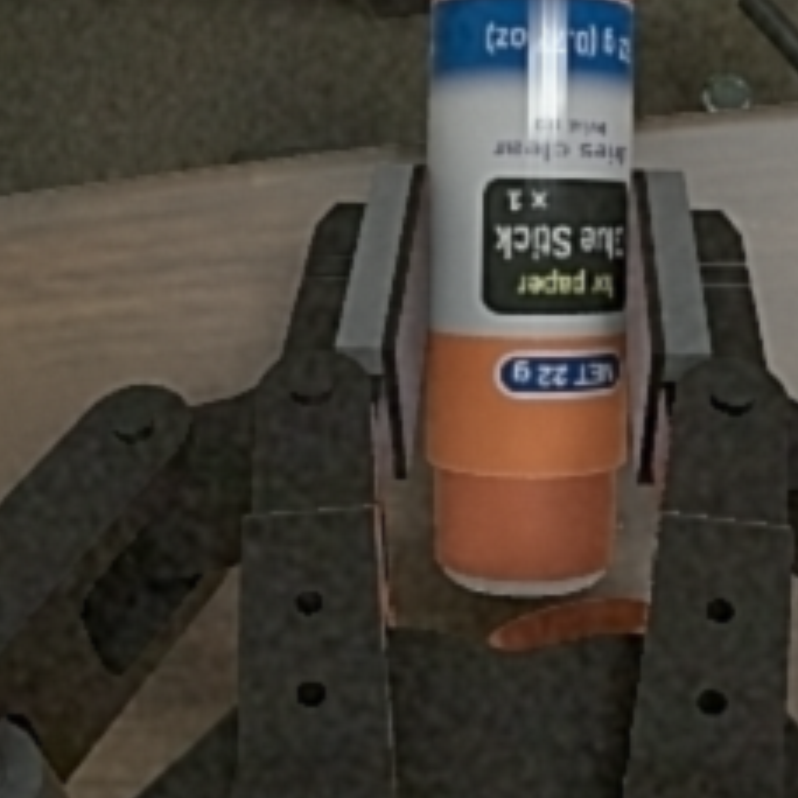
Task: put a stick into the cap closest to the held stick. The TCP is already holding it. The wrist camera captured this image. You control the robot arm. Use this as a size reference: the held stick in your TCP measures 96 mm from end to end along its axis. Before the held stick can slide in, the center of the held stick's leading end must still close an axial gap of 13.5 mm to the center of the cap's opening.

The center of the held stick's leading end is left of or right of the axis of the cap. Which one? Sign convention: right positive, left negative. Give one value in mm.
-6
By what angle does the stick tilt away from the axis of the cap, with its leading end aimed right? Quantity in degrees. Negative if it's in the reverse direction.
-11
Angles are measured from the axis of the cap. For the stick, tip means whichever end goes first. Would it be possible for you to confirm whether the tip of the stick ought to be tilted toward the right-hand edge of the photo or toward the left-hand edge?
It ought to be tilted toward the right-hand edge.
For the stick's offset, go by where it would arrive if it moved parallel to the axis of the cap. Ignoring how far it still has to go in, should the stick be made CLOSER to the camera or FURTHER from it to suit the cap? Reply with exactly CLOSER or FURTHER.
FURTHER
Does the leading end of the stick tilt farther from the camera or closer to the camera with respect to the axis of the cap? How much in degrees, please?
farther, 4°
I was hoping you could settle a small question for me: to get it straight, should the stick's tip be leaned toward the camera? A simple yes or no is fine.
Yes
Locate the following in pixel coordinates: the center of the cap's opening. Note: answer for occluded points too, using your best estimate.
(574, 624)
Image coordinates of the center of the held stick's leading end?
(524, 573)
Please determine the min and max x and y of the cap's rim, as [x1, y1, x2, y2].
[495, 599, 654, 651]
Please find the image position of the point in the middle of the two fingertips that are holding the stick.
(528, 251)
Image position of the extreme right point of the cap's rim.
(654, 608)
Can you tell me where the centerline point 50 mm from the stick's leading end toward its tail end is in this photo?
(528, 214)
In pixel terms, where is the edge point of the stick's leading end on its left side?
(443, 573)
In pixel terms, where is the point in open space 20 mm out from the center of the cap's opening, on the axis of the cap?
(550, 501)
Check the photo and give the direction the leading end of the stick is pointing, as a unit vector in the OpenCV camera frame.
[-0.01, 1.00, 0.05]
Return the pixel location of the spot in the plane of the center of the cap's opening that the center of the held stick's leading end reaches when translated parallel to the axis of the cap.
(542, 663)
